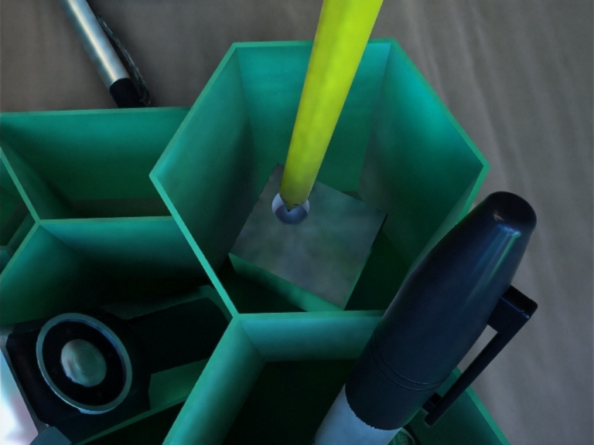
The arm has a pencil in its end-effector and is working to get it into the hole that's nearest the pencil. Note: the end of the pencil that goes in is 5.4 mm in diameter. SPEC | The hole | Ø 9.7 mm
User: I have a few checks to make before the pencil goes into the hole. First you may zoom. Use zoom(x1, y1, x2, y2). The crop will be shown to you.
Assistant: zoom(240, 170, 340, 270)
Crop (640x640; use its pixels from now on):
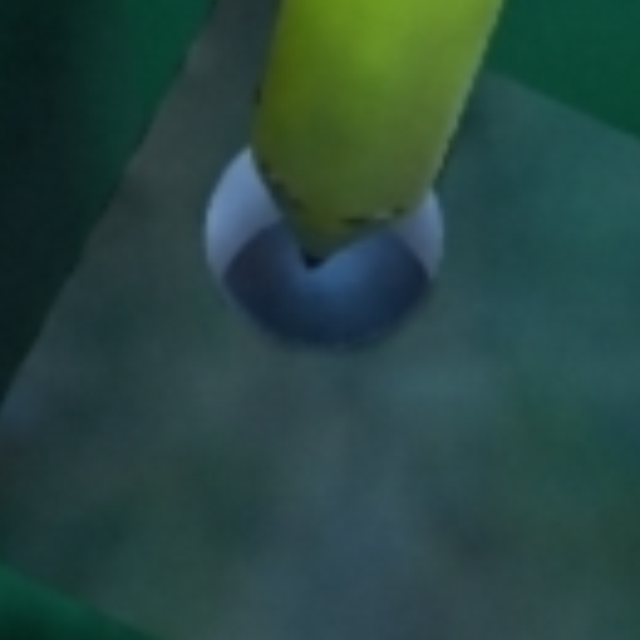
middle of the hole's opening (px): (324, 234)
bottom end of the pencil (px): (311, 262)
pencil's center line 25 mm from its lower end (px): (374, 55)
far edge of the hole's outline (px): (321, 120)
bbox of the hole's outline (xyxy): [206, 121, 442, 348]
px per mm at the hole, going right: 24.5
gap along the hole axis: 1 mm
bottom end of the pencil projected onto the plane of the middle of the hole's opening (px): (311, 271)
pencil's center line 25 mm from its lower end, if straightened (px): (305, 43)
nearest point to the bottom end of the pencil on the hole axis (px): (323, 224)
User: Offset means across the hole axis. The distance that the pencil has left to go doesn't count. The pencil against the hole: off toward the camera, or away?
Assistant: toward the camera
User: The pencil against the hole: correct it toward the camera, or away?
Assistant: away
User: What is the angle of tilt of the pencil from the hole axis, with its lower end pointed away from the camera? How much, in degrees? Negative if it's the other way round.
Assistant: 1
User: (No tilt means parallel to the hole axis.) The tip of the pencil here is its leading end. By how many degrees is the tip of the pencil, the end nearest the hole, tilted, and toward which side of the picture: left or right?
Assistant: 5° to the left
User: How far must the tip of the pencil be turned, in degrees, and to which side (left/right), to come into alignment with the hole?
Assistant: 5 degrees, right
